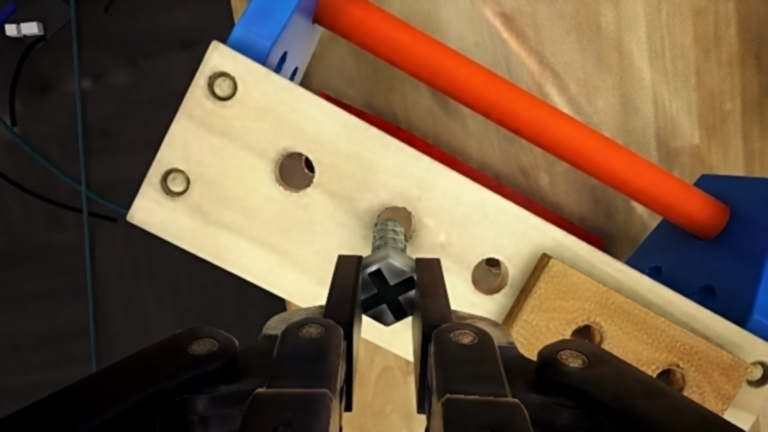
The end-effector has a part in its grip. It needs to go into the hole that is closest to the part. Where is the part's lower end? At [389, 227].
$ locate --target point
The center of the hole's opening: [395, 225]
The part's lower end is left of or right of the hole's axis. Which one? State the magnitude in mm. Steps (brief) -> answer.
Leading end at [389, 227], hole at [395, 225]
Gap along the axis ≈ 3.1 mm
Pushed straight in, it lands at [388, 225]
Its miss has a component of 6.7 px left
Scale that way ≈ 2.77 px/mm
Offset = 6.7 / 2.77 = 2.4 mm
Final answer: 2.4 mm left
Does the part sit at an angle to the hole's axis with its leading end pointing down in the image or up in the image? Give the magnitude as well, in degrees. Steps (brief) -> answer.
Leading end at [389, 227]
50 mm back along its center line: [387, 292]
If it were straight, that would be at [402, 256]
The difference has a component of 36.4 px down in the image
At about 3.77 px/mm, that's 36.4 / 3.77 = 9.7 mm
Its tail end leans asin(9.7 / 50) = 11° that way, so its leading end points up in the image
Final answer: 11 degrees up
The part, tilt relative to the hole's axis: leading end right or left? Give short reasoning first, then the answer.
Leading end at [389, 227]
50 mm back along its center line: [387, 292]
If it were straight, that would be at [402, 256]
The difference has a component of 13.7 px left
At about 3.85 px/mm, that's 13.7 / 3.85 = 3.6 mm
Its tail end leans asin(3.6 / 50) = 4° that way, so its leading end points right
Final answer: right
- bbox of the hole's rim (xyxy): [376, 206, 414, 244]
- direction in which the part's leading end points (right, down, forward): [0.02, -0.32, 0.95]
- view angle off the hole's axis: 10 degrees
